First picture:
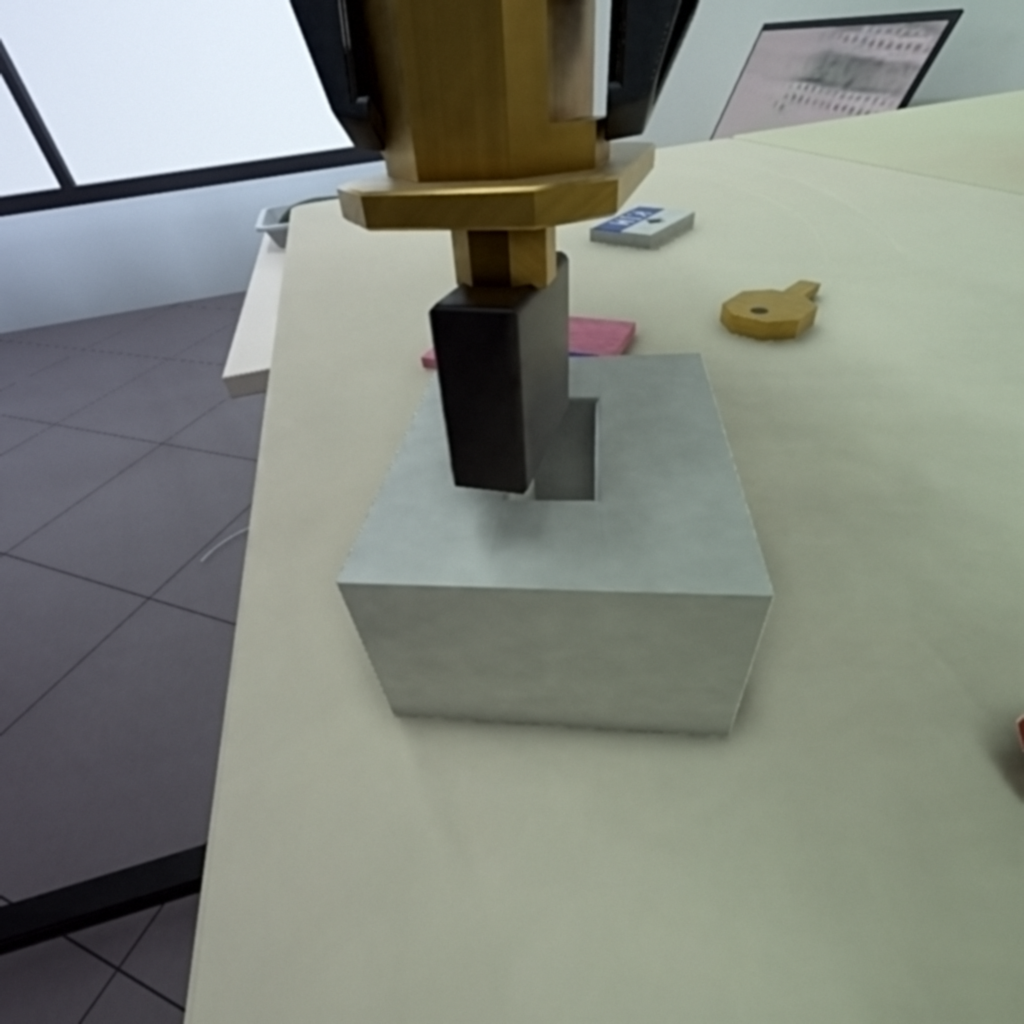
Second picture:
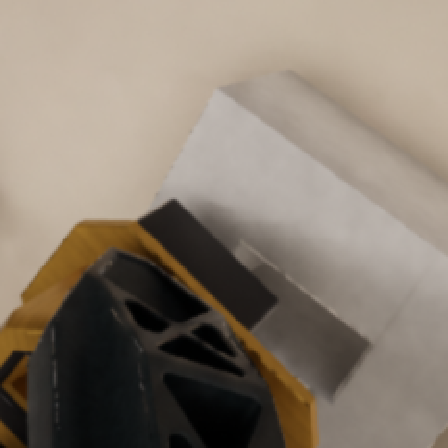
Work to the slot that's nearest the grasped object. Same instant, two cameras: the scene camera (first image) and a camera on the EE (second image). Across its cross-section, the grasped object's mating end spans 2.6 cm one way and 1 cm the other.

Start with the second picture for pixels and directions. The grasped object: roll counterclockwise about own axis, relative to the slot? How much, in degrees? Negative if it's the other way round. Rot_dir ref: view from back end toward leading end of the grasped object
-10

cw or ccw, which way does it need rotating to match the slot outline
ccw

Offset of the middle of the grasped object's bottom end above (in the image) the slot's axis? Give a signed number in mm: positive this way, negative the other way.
11.3

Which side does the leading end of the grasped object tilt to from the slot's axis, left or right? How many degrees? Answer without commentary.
left, 3°

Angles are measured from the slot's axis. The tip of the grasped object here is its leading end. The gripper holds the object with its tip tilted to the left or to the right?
The tip is tilted to the left.
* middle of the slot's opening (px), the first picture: (557, 442)
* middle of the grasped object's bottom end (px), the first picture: (516, 444)
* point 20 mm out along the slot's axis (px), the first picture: (552, 329)
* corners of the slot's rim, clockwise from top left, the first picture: (524, 399), (598, 397), (598, 498), (505, 498)
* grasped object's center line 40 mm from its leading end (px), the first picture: (495, 94)
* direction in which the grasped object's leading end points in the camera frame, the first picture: [0.06, 0.80, 0.59]
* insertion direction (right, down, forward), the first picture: [0.09, 0.76, 0.65]
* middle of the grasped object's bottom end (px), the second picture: (211, 265)
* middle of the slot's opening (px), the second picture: (284, 320)
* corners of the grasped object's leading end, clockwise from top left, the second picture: (174, 194), (283, 300), (248, 336), (142, 232)
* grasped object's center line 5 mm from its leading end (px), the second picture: (200, 274)
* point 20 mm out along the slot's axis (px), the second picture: (237, 356)
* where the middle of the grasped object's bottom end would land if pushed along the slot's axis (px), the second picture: (234, 252)
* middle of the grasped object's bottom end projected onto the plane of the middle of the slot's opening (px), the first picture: (521, 496)

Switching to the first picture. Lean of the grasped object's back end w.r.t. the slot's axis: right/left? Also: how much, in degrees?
right, 2°

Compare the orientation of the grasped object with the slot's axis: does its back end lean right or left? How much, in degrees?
right, 2°
